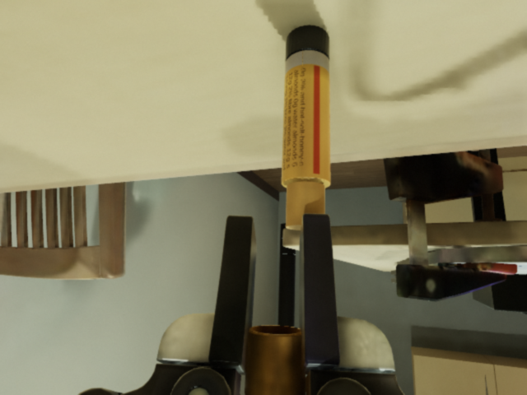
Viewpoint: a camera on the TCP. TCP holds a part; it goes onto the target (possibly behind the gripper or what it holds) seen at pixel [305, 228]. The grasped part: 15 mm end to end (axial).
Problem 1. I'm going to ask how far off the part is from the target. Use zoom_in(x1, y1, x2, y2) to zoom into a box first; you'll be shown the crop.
zoom_in(150, 135, 410, 395)
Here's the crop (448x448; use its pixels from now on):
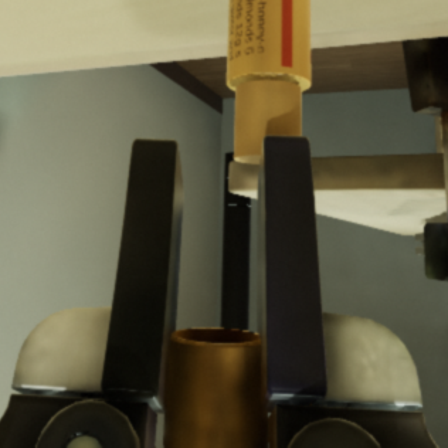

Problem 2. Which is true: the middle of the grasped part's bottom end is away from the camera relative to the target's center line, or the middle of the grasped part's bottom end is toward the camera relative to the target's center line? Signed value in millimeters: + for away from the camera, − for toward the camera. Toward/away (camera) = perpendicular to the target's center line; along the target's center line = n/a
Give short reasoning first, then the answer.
Leading end at [217, 335], target at [267, 160]
Gap along the axis ≈ 27.8 mm
Pushed straight on, it lands at [222, 154]
Its miss has a component of 4.5 px toward the camera
Scale that way ≈ 0.87 px/mm
Offset = 4.5 / 0.87 = 5.2 mm
Final answer: -5.2

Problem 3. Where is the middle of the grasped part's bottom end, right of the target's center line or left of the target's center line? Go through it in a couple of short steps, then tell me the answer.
Leading end at [217, 335], target at [267, 160]
Gap along the axis ≈ 27.8 mm
Pushed straight on, it lands at [222, 154]
Its miss has a component of 44.7 px left
Scale that way ≈ 5.97 px/mm
Offset = 44.7 / 5.97 = 7.5 mm
Final answer: Left
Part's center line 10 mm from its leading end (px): [215, 407]
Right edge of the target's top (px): [301, 161]
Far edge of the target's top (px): [266, 164]
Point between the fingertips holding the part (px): [221, 167]
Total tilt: 1 degree
